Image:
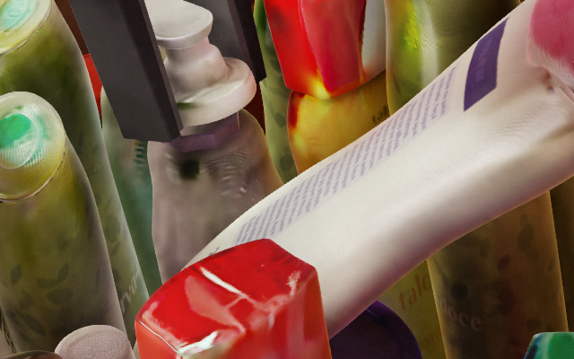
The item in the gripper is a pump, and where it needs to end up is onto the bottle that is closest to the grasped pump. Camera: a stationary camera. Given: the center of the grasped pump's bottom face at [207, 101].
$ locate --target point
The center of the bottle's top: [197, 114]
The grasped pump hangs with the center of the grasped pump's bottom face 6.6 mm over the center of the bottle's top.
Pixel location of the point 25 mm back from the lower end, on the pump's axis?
[185, 28]

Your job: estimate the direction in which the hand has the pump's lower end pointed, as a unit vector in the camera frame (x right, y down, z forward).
[0.24, 0.84, 0.49]

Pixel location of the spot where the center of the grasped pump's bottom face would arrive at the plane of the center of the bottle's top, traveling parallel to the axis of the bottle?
[211, 119]

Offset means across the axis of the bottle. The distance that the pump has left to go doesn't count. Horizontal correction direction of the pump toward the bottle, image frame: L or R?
L

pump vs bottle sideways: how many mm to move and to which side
4 mm, left

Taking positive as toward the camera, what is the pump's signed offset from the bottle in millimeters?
+4 mm

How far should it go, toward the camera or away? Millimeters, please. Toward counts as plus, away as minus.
-4 mm

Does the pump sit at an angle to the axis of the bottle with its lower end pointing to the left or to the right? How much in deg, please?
right, 6 degrees

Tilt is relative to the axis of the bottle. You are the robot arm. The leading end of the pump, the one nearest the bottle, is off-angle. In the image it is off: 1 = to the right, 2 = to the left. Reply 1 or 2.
1

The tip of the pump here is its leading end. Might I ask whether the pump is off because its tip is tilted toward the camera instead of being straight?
Yes

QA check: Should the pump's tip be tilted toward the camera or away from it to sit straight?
The tip should be tilted 6° away from the camera.
